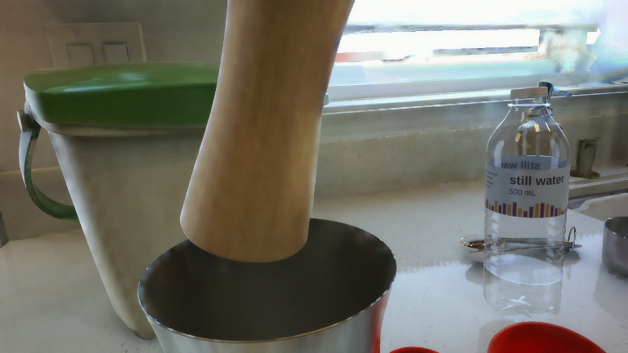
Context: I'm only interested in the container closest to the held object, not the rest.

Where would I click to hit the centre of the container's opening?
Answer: (271, 263)

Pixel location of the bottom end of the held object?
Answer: (245, 228)

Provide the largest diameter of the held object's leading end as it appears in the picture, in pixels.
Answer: 126 px

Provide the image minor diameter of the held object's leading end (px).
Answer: 64 px

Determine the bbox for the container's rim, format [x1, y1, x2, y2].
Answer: [141, 220, 393, 342]

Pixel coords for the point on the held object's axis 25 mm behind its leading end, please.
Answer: (258, 160)

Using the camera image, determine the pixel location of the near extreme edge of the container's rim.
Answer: (283, 340)

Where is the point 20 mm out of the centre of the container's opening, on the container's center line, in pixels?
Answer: (266, 204)

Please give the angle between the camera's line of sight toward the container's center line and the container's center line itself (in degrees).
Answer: 64°

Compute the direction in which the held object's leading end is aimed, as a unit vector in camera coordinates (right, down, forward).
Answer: [-0.23, 0.91, 0.35]

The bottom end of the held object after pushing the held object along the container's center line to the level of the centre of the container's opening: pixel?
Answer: (247, 253)

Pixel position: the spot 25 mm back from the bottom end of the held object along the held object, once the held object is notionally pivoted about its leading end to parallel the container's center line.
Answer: (238, 156)

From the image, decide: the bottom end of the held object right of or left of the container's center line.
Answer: Left

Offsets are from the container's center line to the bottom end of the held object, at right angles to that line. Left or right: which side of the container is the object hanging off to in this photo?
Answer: left

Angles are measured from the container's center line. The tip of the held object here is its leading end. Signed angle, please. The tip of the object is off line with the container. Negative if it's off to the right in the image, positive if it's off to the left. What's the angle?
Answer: 14°

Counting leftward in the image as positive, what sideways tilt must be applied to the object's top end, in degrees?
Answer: 14°

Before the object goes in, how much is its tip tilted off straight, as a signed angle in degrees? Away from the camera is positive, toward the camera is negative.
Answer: +9°

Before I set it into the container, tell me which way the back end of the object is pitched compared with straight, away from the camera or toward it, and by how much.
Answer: Toward the camera by 9°

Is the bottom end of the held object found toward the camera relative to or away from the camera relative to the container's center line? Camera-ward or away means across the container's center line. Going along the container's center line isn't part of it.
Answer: Away

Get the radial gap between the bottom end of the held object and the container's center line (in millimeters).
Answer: 12.0 mm
